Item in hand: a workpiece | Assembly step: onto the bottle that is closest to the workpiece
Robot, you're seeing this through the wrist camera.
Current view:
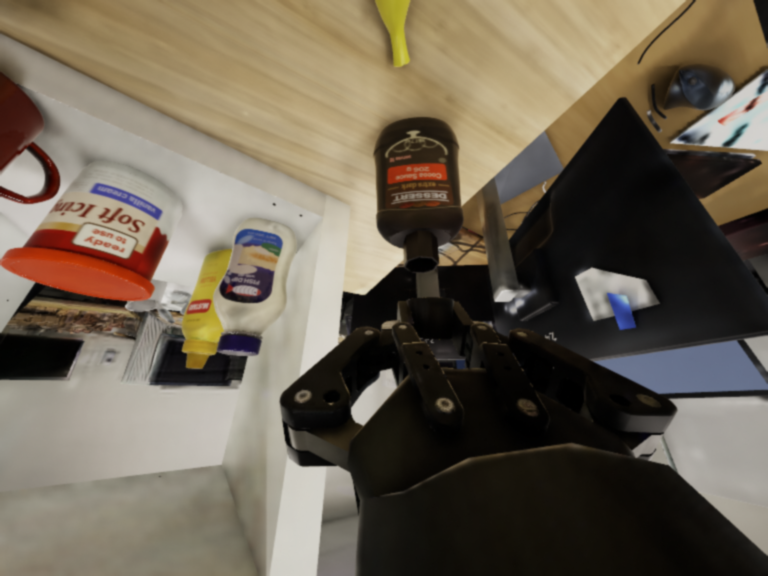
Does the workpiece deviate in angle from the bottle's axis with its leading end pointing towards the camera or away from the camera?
Towards

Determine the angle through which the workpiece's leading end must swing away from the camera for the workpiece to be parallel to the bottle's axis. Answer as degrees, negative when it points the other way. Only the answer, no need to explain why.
14

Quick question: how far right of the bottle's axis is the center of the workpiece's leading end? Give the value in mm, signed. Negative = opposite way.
4.6

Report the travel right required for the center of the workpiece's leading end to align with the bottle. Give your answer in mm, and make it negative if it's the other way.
-4.6

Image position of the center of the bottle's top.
[421, 265]

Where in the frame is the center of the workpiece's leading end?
[429, 300]

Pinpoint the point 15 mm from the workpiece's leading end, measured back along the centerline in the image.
[430, 322]

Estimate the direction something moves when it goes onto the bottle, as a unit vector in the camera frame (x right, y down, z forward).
[0.02, -0.91, 0.41]

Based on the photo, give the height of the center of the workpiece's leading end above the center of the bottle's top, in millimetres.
28.1

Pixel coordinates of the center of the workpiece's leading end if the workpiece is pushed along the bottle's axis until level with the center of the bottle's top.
[427, 265]
